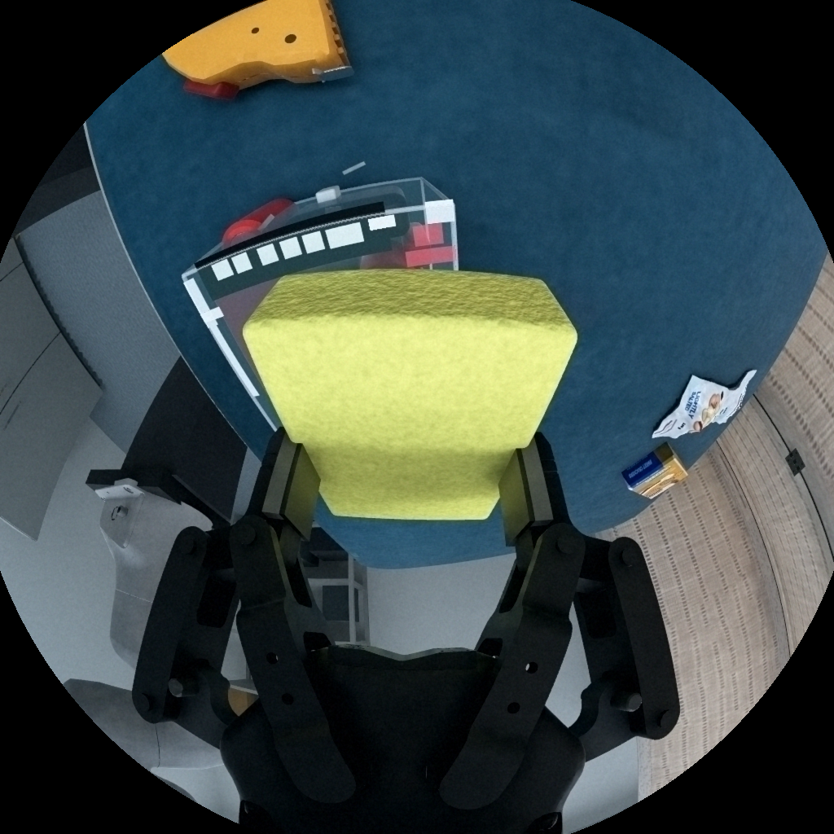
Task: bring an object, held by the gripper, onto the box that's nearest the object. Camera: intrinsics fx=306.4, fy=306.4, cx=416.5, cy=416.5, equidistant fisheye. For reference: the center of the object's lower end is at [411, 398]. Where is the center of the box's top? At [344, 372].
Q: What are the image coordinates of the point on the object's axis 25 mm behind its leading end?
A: [408, 459]

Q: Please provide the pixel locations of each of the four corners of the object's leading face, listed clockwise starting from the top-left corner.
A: [281, 273], [543, 277], [482, 469], [340, 465]

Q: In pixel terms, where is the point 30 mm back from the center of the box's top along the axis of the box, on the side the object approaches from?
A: [336, 444]

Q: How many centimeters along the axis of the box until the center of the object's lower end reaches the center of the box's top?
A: 0.4 cm

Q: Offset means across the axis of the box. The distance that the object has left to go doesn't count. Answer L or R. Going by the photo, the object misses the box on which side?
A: R

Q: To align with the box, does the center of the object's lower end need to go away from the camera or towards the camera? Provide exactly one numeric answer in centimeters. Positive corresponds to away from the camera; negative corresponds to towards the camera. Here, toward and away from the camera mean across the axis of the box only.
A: -0.8

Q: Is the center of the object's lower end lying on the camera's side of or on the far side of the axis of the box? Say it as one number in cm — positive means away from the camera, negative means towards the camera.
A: 0.8

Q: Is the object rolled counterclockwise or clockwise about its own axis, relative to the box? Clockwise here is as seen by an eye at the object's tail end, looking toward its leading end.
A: clockwise

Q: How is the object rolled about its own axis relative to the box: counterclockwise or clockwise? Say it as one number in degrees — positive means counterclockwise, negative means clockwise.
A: -7

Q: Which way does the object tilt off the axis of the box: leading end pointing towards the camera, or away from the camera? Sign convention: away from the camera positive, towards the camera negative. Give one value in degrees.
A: -1

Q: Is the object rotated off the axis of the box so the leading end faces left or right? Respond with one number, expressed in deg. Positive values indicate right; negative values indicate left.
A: 6

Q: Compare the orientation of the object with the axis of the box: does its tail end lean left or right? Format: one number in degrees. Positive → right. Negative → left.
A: -6

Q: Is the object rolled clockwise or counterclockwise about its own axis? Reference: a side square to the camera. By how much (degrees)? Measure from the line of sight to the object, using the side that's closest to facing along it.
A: counterclockwise, 2 deg

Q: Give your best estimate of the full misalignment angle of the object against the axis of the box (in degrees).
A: 6 deg
